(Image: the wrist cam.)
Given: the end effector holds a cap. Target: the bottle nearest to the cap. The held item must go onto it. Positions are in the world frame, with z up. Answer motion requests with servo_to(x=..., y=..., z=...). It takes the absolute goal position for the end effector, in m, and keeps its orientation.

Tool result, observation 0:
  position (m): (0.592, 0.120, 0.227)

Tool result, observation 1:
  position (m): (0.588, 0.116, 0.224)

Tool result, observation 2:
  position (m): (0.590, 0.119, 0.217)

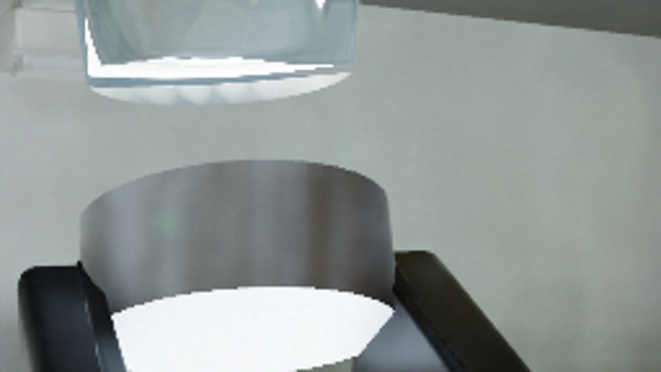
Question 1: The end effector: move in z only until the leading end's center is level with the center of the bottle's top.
servo_to(x=0.590, y=0.119, z=0.204)
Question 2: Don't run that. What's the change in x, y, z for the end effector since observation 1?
(0.002, 0.003, -0.007)
